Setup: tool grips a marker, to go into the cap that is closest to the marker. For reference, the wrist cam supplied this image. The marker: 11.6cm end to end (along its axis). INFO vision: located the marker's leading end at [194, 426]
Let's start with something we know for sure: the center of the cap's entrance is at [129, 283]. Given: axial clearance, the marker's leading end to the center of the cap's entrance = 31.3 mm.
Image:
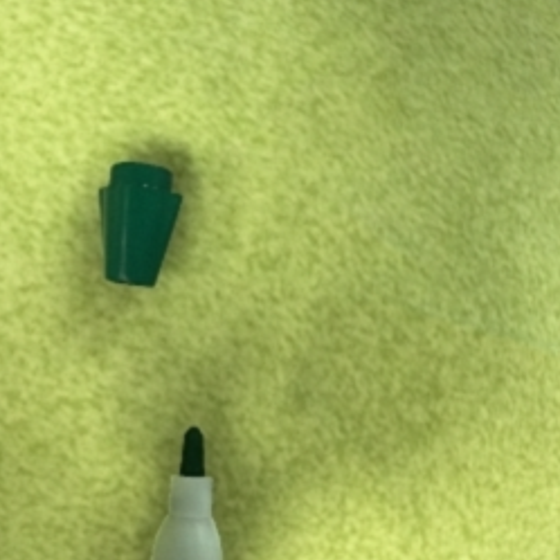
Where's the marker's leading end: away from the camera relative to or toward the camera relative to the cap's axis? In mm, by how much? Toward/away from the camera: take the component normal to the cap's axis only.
Can't tell exactly from this view: probably between 19 mm toward and 10 mm away. A closer look or another angle would help.
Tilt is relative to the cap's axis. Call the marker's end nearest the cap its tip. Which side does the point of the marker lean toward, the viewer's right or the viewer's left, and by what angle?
The viewer's left, 7°
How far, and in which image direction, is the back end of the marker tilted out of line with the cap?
7° to the right
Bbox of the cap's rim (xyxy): [107, 280, 152, 287]
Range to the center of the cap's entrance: 16.4 cm
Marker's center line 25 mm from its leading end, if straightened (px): [176, 525]
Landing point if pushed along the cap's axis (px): [213, 295]
